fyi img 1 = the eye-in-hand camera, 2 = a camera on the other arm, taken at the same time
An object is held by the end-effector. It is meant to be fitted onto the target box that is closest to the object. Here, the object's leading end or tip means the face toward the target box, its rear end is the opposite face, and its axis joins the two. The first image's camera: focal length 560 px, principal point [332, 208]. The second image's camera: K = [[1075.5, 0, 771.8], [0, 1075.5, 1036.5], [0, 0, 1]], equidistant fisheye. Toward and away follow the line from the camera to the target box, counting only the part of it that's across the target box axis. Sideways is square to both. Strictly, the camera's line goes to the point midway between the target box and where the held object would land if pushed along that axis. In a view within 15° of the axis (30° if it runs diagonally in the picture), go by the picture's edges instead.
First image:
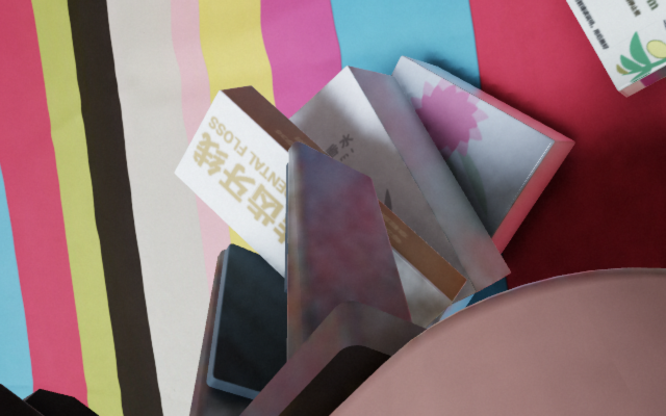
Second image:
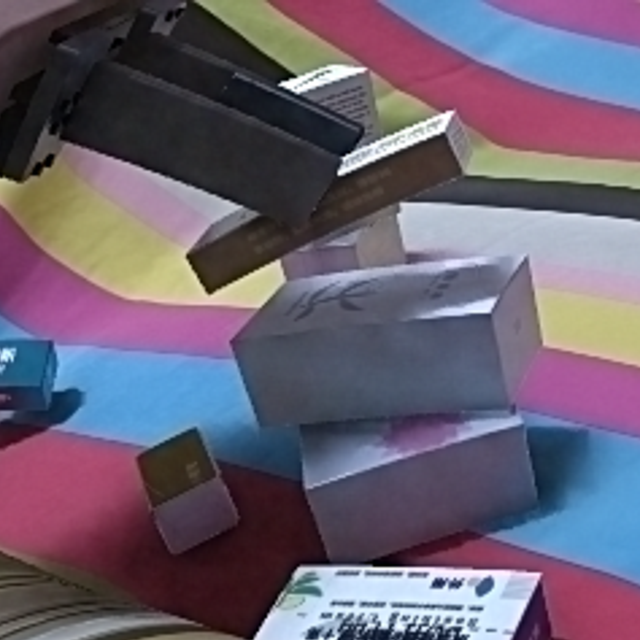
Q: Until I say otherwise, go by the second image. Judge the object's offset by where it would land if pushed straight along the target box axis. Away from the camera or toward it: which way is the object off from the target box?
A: toward
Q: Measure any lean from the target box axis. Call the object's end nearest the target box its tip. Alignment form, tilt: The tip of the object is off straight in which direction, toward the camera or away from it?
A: The tip is off straight by 6.1° toward the camera.
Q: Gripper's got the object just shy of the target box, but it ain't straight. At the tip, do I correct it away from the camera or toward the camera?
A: Away
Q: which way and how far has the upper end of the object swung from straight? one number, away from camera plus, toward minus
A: +6.1°
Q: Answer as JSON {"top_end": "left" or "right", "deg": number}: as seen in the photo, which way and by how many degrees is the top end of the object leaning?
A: {"top_end": "left", "deg": 12.3}
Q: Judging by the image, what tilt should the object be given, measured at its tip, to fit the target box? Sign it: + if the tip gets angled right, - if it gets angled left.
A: -12.3°
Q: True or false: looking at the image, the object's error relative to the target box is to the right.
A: False
